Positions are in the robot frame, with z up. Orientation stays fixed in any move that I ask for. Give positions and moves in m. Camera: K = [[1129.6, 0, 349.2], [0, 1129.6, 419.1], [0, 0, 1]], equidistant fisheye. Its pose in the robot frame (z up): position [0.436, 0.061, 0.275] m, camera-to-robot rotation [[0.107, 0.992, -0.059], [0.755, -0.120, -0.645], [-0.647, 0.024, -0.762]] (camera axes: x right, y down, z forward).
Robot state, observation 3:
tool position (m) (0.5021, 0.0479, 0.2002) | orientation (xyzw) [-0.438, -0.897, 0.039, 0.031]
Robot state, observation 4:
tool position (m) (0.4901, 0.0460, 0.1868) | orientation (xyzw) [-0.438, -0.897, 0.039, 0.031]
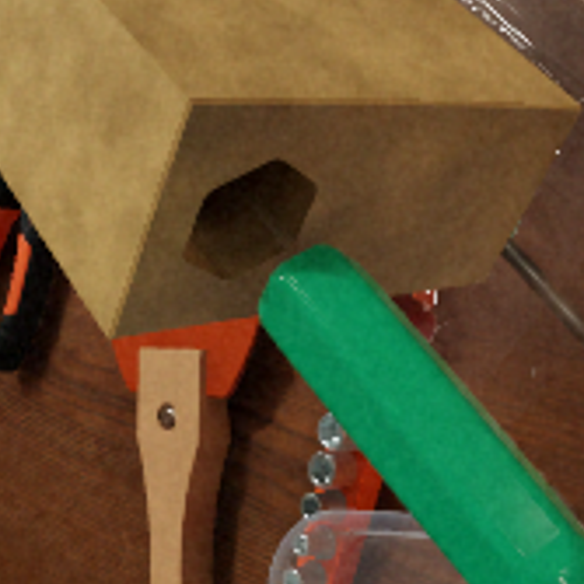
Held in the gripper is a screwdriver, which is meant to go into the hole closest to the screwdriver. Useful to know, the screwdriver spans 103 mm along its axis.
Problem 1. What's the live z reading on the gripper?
0.1868 m
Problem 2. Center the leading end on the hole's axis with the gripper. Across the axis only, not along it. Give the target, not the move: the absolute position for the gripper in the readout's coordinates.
(0.4895, 0.0467, 0.1883)
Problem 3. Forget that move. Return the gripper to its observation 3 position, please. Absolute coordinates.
(0.5021, 0.0479, 0.2002)
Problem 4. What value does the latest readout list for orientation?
[-0.438, -0.897, 0.039, 0.031]
